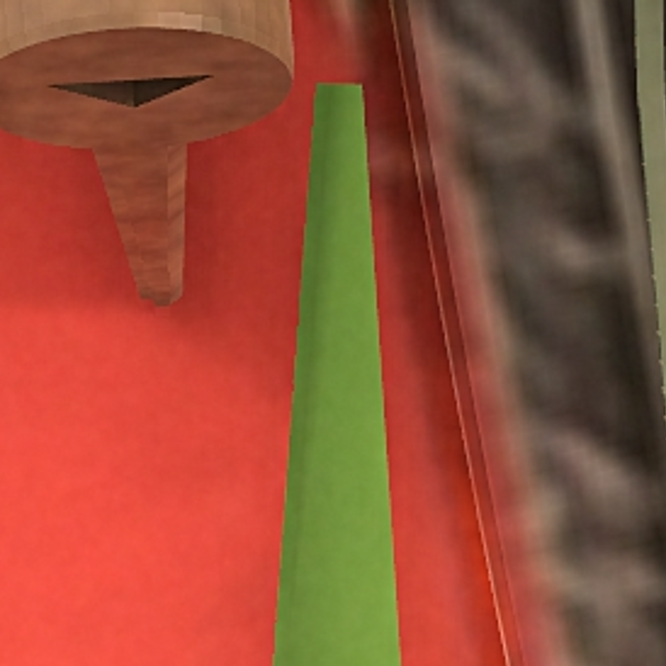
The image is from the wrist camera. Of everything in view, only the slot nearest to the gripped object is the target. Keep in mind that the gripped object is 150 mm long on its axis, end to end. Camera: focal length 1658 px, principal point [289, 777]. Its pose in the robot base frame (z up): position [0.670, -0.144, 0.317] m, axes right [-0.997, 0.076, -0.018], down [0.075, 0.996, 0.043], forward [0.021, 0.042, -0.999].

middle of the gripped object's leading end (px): [338, 85]
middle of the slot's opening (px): [132, 94]
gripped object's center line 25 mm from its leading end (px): [339, 637]
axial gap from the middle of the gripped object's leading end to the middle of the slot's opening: 1 mm
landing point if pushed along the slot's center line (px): [336, 63]
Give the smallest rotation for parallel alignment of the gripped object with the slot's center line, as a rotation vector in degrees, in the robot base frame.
[0, 0, 4]
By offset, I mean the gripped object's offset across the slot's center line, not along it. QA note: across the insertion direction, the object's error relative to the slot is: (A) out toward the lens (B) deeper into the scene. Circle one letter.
A
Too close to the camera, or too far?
Too close.
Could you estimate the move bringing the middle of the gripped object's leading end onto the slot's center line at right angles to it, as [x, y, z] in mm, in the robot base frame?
[9.5, 0.0, -1.6]
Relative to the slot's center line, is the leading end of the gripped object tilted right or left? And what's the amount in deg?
right, 4 degrees
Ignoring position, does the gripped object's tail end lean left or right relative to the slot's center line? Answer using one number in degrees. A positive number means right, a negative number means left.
-4
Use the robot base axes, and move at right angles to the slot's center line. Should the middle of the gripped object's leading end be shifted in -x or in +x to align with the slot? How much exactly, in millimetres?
+x, 10 mm
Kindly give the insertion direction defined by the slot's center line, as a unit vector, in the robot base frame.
[0.00, -1.00, 0.00]
